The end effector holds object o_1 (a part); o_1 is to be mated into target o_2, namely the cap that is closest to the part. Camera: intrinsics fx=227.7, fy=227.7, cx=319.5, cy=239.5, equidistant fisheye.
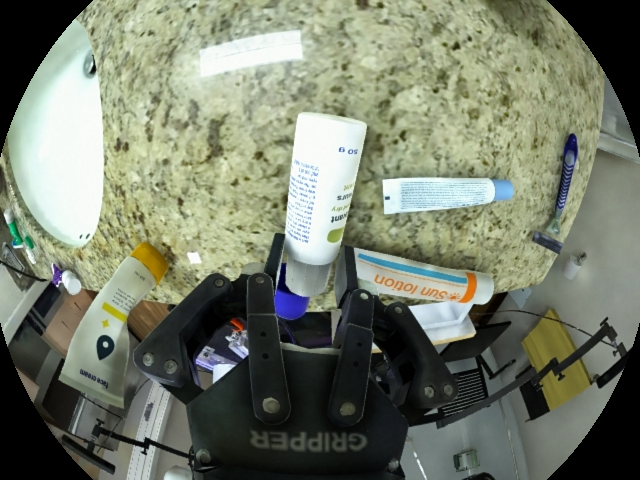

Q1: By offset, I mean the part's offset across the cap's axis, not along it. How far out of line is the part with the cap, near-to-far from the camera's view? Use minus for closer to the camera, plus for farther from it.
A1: -8 mm

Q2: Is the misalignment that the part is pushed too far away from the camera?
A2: No

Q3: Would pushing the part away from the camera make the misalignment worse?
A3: No

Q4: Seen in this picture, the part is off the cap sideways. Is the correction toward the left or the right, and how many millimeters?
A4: Toward the left, 12 mm
